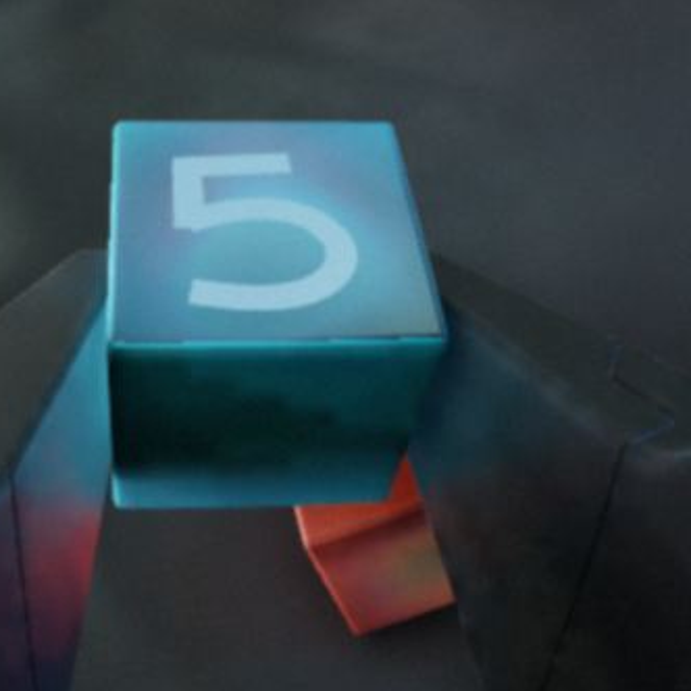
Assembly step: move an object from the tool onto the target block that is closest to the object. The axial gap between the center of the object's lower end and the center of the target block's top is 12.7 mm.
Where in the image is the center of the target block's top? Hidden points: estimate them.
(391, 409)

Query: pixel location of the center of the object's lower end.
(245, 397)

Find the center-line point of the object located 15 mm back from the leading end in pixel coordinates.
(255, 317)

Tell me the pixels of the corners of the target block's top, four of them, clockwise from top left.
(255, 362), (464, 284), (547, 459), (302, 548)

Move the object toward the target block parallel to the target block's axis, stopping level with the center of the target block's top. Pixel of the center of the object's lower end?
(274, 453)

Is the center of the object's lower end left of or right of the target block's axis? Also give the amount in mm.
left, 15.6 mm

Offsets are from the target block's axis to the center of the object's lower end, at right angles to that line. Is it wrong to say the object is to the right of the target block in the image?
Yes

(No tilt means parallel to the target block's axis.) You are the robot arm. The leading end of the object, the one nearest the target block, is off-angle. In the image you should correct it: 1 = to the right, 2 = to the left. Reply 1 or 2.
1

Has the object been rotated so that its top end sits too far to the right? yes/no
yes

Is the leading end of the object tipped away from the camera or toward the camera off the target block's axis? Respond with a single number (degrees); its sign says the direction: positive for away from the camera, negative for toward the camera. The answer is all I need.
8

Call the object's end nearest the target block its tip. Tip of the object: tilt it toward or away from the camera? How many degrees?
Toward, 8°

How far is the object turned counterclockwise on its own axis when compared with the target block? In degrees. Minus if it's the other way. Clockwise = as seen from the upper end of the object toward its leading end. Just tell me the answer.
-7

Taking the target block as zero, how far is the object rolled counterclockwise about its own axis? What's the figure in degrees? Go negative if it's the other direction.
-7

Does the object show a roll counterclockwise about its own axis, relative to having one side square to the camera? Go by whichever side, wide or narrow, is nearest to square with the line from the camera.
yes
